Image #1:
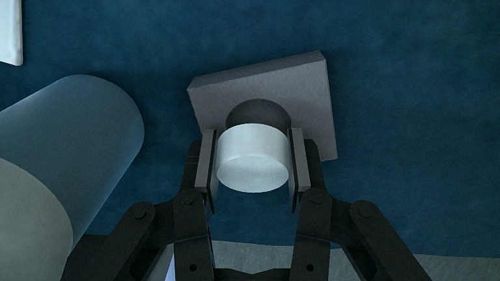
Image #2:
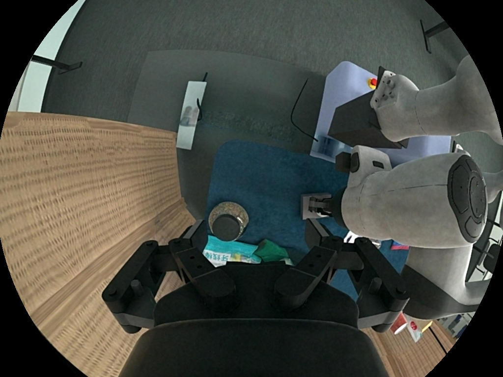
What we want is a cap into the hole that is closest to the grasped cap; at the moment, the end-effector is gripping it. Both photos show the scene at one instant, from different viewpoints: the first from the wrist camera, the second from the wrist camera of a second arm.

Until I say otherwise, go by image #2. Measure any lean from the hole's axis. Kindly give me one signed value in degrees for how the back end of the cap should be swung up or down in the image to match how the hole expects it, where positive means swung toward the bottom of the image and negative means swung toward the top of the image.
+26°

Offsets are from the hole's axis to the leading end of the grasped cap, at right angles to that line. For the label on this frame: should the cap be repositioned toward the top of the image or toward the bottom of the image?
Top

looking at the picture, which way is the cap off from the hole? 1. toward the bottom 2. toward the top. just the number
1

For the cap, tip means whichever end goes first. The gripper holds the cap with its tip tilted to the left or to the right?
The tip is tilted to the left.

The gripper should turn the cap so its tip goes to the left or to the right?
So the tip goes to the right.

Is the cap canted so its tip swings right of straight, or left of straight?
Left

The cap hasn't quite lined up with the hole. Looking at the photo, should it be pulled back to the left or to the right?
It should be pulled back to the left.

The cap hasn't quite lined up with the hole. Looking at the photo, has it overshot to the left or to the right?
It has overshot to the right.
